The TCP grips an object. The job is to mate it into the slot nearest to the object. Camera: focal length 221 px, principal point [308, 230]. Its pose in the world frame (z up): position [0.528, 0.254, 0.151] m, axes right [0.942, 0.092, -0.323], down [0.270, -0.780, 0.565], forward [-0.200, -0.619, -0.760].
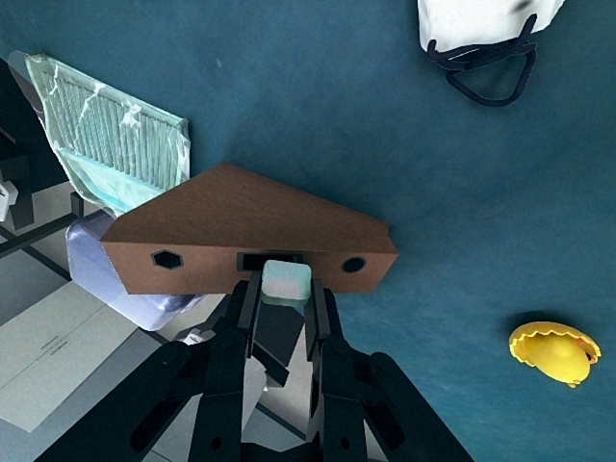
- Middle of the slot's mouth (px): [270, 262]
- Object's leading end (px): [287, 266]
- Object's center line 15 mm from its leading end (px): [285, 290]
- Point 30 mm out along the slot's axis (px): [271, 309]
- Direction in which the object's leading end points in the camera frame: [0.01, -0.73, 0.68]
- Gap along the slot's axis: 4 mm
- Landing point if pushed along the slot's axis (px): [286, 262]

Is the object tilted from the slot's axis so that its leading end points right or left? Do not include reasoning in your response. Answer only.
Right

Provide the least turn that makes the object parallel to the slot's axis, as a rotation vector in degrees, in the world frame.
[-5, 8, 3]

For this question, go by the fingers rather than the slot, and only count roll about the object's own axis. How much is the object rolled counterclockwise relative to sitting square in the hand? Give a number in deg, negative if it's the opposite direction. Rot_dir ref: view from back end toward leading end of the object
-2

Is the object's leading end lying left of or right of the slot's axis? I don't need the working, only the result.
Right

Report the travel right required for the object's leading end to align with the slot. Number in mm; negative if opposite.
-10

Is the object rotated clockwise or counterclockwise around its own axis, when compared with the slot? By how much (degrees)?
1° clockwise

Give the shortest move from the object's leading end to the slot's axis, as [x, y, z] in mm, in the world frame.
[-8.7, 0.0, 4.5]

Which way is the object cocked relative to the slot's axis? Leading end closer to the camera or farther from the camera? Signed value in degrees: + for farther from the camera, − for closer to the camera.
-5

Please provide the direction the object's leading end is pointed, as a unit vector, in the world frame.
[-0.33, 0.15, -0.93]

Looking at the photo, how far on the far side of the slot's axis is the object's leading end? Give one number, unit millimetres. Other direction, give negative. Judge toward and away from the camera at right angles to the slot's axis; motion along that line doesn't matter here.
1

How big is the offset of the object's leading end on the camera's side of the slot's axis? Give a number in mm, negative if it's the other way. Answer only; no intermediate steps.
-1
